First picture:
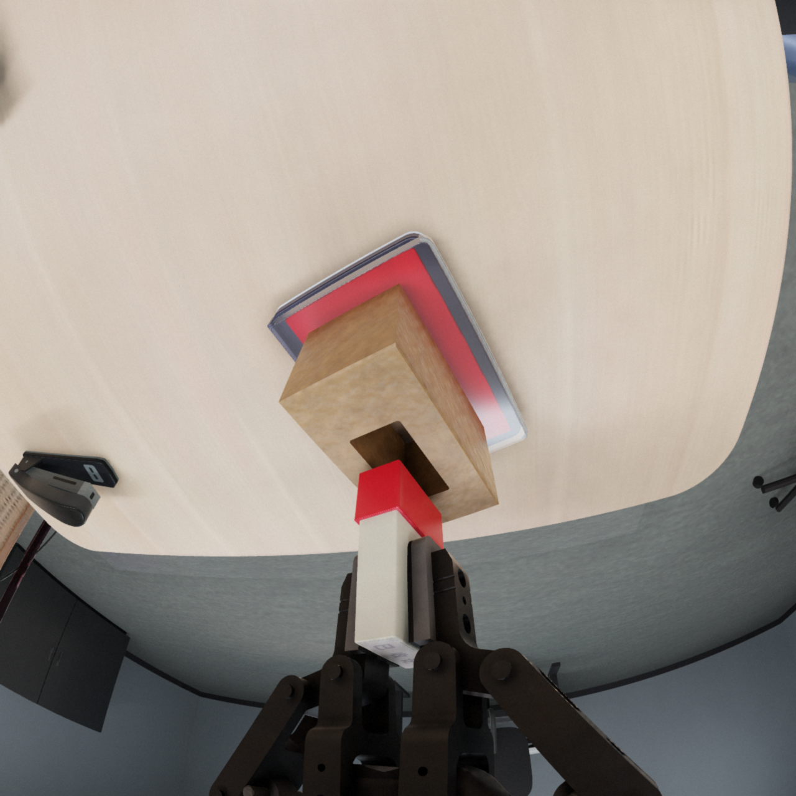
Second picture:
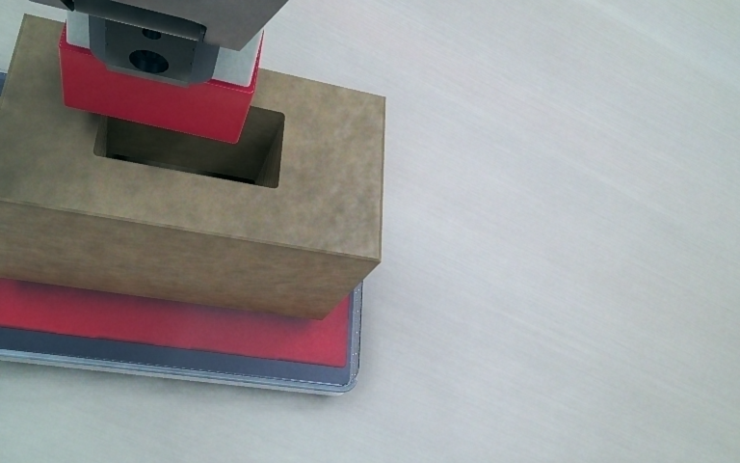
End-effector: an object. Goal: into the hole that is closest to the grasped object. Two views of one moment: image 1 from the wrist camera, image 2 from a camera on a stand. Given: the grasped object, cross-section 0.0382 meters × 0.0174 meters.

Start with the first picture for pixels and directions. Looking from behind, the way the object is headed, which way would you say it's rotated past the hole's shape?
Clockwise.
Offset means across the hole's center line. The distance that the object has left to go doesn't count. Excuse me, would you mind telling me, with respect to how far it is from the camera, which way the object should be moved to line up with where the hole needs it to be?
Nearer the camera
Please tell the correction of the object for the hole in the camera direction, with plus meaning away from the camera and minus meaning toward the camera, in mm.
-10.4 mm
